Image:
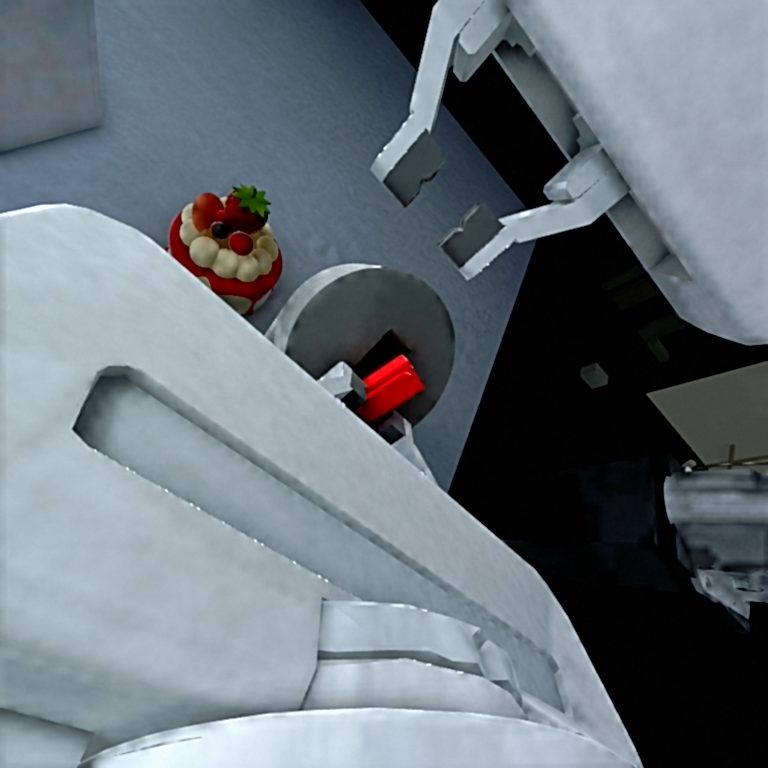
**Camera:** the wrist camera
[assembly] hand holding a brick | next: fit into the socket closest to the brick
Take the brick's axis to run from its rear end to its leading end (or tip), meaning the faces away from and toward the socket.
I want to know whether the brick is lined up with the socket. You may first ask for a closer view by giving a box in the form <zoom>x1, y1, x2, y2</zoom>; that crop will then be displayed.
<zoom>300, 270, 460, 430</zoom>
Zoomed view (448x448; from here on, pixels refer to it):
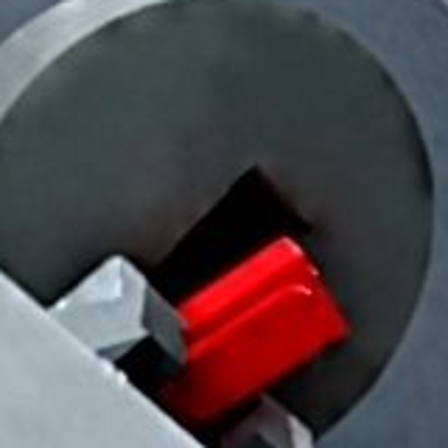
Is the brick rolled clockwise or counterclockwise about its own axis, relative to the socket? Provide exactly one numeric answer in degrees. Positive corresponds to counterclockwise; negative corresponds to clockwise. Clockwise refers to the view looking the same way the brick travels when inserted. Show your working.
Across its leading end, its midline runs from (153, 377) to (308, 273)
Matched to the socket, that would run from (163, 388) to (298, 261)
So it's rolled about 11° clockwise
Answer: -11
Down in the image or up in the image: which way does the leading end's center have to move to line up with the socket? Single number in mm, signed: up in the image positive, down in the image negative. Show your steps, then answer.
Leading end at (230, 325), socket at (220, 263)
Gap along the axis ≈ 5.8 mm
Pushed straight in, it lands at (217, 314)
Its miss has a component of 49.7 px down in the image
Scale that way ≈ 5.44 px/mm
Offset = 49.7 / 5.44 = 9.1 mm
Answer: 9.1
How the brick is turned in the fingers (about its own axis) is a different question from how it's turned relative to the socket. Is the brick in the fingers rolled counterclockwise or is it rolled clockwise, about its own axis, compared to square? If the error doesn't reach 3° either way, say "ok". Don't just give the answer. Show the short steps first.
Across its leading end, its midline runs from (153, 377) to (308, 273)
Square in the fingers, that would run from (164, 389) to (297, 260)
So it's rolled about 12° clockwise
Answer: clockwise
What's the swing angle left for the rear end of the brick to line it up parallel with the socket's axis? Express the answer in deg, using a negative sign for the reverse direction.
-10
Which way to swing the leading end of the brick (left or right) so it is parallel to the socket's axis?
left
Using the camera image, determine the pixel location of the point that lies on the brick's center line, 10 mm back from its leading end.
(244, 347)
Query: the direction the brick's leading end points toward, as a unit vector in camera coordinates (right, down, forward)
[-0.23, -0.34, 0.91]
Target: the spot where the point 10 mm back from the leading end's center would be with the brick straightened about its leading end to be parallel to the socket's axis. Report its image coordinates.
(255, 346)
